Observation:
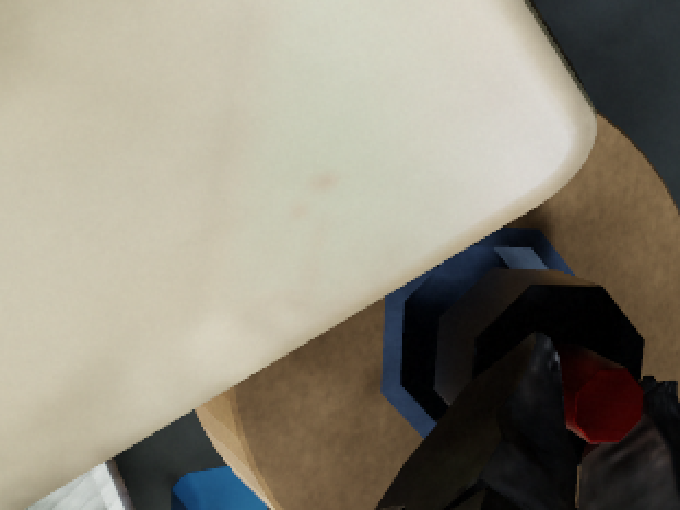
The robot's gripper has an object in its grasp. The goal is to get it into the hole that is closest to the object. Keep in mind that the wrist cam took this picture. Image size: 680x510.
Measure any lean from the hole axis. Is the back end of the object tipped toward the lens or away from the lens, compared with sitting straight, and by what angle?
Toward the lens, 4.1°
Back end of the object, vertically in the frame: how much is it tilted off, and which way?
5.8°, down
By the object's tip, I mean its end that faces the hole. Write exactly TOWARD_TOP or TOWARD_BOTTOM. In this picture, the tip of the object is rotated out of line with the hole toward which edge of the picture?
TOWARD_TOP
